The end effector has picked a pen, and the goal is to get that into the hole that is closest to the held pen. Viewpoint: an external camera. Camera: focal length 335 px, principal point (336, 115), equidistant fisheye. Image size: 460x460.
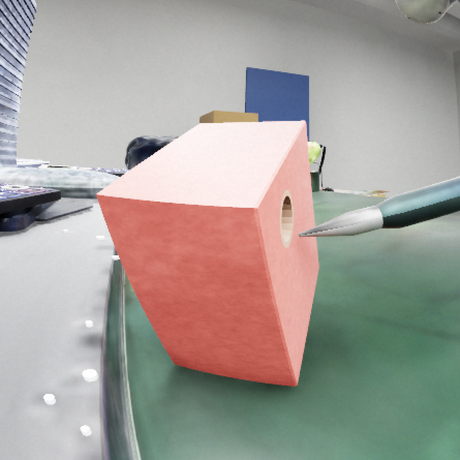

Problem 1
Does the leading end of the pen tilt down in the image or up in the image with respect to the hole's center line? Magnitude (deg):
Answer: Down, 13°
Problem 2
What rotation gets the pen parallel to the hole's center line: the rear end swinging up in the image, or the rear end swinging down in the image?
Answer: Down
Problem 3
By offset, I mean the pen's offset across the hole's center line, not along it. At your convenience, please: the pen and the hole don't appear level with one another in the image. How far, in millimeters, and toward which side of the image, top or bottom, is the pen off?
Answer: Toward the bottom, 4.1 mm
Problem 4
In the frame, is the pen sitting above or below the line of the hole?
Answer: Below
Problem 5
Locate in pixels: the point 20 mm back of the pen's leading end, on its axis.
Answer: (369, 219)
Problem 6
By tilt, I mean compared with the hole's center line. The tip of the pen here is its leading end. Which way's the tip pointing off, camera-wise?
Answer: Toward the camera.
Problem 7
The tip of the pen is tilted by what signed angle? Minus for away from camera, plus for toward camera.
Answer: +20°
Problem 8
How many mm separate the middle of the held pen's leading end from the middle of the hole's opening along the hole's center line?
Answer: 1.1 mm
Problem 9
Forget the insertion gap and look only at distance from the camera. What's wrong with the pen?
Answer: Too far from the camera.
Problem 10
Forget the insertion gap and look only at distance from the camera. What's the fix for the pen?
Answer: Move it toward the camera.
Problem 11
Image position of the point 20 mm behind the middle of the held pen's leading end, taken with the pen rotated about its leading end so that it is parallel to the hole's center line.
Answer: (376, 235)
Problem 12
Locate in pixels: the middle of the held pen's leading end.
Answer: (298, 235)
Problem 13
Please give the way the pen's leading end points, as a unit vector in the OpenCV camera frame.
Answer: [-0.94, 0.13, -0.31]
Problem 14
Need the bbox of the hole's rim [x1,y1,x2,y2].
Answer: [281, 195, 292, 241]
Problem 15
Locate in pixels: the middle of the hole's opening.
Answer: (287, 218)
